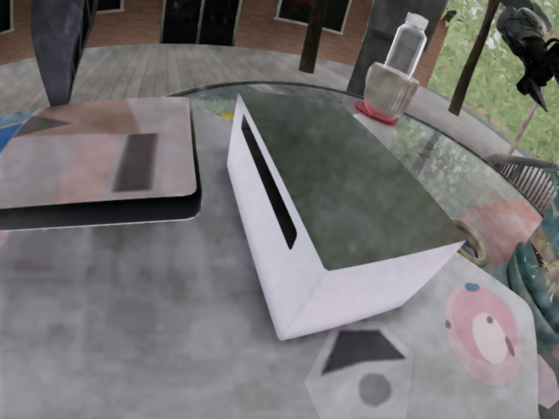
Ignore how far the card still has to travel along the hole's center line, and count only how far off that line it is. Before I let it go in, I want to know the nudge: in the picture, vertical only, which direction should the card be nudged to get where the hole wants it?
Down
